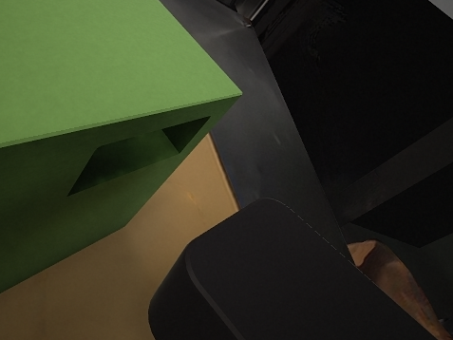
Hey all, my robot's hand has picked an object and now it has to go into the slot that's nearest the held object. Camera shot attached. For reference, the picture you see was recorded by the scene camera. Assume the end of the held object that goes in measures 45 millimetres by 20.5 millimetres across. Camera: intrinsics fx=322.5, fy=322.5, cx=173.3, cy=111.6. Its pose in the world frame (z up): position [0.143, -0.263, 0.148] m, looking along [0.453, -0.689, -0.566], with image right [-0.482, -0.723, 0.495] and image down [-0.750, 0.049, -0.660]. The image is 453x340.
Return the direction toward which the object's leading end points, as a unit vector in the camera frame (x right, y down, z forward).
[-0.65, -0.57, 0.51]
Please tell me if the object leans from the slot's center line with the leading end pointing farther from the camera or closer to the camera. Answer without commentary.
Farther
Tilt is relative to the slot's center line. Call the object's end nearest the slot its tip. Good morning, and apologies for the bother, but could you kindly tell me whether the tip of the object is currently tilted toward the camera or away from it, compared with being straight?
Away
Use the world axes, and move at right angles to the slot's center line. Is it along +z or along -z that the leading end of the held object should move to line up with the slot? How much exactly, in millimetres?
1.5 mm -z
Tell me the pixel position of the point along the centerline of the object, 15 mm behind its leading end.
(256, 287)
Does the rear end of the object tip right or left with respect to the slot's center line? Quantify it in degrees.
8 degrees right
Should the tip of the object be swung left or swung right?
It should be swung right.
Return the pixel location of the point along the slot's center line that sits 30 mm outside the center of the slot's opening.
(209, 239)
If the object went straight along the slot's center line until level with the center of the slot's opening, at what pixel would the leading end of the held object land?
(148, 148)
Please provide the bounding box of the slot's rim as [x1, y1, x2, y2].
[66, 115, 212, 196]
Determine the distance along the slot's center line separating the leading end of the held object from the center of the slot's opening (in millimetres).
30.0
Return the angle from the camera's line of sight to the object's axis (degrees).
79
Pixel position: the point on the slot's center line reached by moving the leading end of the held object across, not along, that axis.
(209, 239)
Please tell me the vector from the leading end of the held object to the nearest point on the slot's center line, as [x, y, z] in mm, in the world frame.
[0.1, -0.8, -1.5]
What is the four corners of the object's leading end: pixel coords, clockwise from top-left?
(177, 243), (263, 191), (232, 235), (145, 298)
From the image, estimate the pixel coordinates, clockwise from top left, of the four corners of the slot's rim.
(96, 147), (212, 115), (179, 153), (66, 196)
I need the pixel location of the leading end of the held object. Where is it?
(211, 238)
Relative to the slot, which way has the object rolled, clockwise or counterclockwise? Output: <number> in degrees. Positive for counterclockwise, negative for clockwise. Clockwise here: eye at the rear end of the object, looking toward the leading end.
-2
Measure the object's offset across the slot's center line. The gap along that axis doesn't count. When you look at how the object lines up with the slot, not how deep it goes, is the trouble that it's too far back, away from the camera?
No
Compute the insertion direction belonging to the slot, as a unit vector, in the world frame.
[0.99, 0.13, 0.00]
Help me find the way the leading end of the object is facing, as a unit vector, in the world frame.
[0.97, 0.09, -0.24]
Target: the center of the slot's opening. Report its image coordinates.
(148, 151)
